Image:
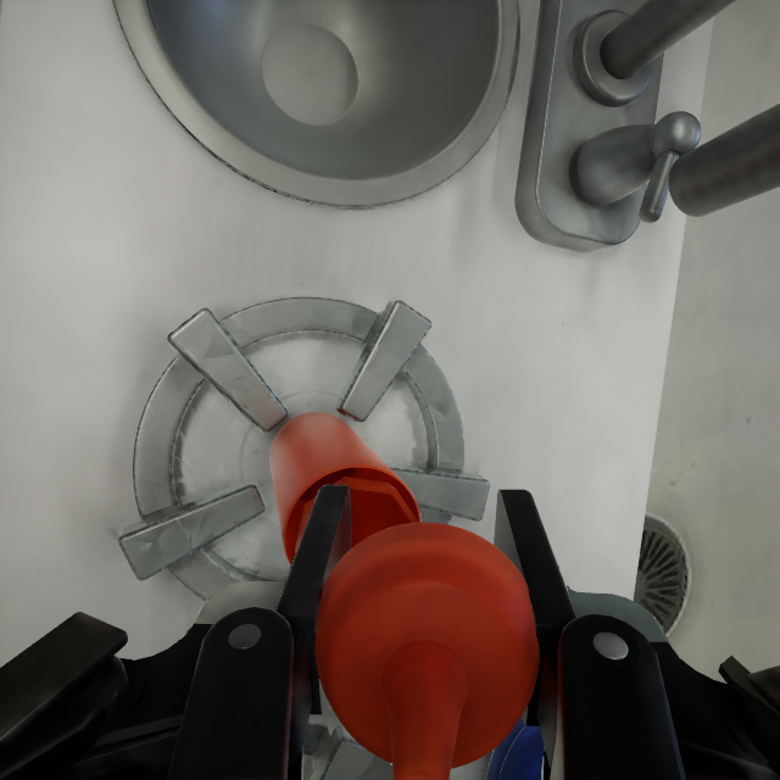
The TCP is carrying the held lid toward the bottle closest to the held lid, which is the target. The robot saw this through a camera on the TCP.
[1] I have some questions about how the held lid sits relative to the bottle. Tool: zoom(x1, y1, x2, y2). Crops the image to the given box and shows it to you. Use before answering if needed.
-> zoom(200, 300, 680, 780)
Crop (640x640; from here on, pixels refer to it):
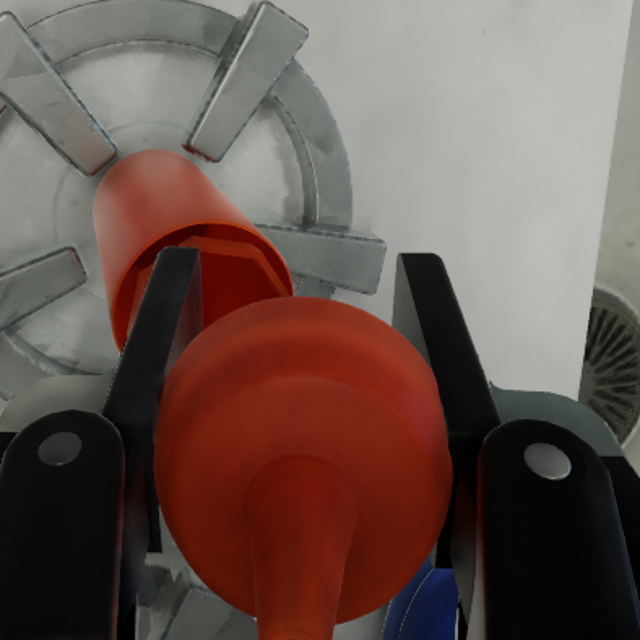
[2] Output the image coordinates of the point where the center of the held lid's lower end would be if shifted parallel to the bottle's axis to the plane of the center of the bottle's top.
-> [218, 325]
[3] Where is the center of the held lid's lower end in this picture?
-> [301, 438]
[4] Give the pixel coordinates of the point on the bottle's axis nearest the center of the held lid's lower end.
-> [297, 437]
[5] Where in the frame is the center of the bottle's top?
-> [215, 324]
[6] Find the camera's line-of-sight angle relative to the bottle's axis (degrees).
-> 24°
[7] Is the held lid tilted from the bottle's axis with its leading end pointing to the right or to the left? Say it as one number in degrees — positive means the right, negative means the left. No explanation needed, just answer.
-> +20
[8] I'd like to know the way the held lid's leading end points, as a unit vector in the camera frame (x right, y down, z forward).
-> [0.05, -0.06, 1.00]
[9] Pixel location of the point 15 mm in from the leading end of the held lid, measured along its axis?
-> [304, 514]
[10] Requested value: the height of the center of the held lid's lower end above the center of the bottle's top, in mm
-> 40.4 mm
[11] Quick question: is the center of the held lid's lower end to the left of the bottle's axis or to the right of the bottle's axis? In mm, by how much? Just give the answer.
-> Right, 0.5 mm
